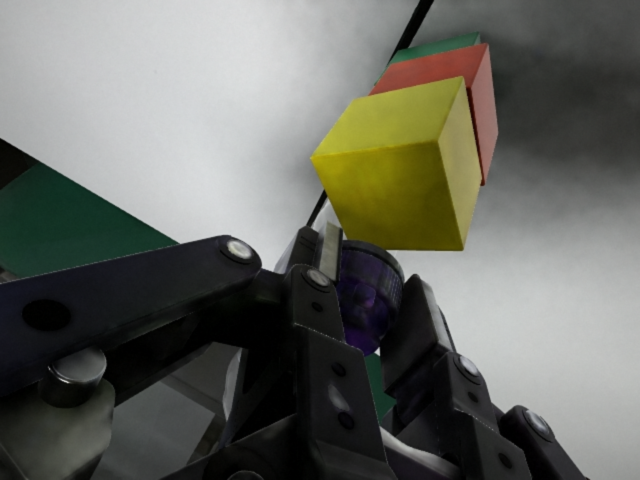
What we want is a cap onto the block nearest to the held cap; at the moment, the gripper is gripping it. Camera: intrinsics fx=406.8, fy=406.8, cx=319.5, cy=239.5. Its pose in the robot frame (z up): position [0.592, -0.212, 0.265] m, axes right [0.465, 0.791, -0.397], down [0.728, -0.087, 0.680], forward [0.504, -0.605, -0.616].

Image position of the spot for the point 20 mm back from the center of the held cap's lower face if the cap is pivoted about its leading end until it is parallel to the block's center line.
(337, 319)
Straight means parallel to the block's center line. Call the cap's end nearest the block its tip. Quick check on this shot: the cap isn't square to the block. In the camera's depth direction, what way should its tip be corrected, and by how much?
Toward the camera, 6.7°
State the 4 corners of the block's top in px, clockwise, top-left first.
(308, 157), (437, 139), (464, 252), (351, 251)
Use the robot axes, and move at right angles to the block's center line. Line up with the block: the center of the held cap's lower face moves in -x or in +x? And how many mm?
-x, 5.3 mm
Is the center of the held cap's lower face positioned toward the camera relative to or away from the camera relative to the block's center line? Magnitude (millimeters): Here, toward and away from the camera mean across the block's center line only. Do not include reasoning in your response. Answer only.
Away, 6.1 mm
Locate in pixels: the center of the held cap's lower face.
(358, 273)
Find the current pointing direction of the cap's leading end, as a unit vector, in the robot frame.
[0.01, -0.16, -0.99]
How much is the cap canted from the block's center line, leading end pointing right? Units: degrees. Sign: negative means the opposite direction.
-6.4
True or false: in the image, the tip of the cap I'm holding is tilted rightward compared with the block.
False
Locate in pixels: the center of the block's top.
(386, 205)
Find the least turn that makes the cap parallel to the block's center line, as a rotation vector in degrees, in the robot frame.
[9, 1, 0]
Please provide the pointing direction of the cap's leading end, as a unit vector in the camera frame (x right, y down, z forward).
[0.27, -0.65, 0.71]
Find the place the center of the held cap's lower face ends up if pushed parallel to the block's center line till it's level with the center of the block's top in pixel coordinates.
(384, 216)
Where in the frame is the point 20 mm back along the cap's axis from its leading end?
(345, 318)
